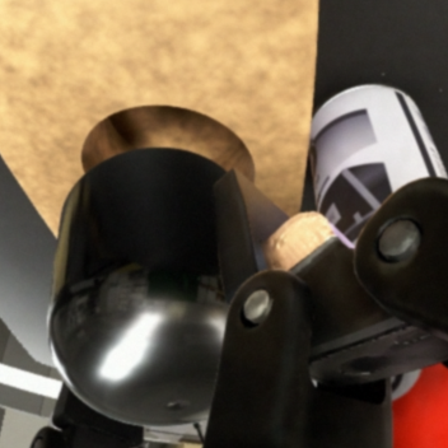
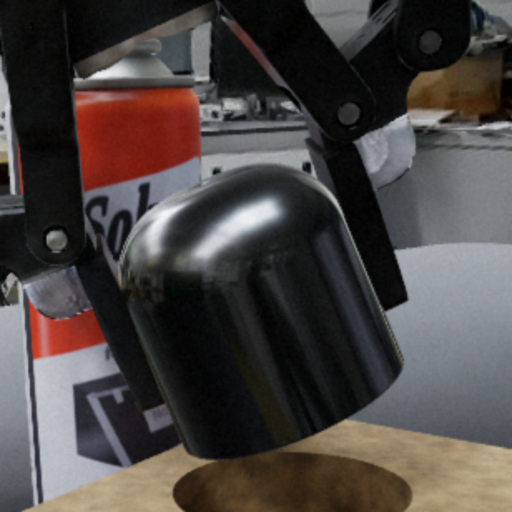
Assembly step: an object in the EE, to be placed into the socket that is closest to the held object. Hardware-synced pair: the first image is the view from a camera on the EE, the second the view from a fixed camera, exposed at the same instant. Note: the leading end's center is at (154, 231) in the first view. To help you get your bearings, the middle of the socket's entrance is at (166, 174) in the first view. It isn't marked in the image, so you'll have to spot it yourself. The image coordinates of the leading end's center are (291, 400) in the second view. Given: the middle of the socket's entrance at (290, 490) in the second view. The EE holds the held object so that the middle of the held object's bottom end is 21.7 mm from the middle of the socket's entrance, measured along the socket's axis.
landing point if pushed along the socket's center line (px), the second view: (291, 490)

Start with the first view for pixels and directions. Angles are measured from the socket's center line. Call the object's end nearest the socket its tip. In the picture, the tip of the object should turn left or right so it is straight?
right

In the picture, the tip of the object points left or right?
left
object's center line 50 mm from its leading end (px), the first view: (177, 394)

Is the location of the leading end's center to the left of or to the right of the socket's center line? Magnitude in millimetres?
left, 0.4 mm
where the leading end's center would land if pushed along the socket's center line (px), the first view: (165, 173)

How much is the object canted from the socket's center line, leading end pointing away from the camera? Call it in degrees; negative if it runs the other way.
+19

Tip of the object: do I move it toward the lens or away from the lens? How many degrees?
Toward the lens, 19°
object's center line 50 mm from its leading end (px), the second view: (204, 195)
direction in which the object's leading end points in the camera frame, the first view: [-0.12, -0.57, 0.82]
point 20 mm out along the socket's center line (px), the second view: (291, 407)
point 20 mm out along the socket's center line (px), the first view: (157, 227)
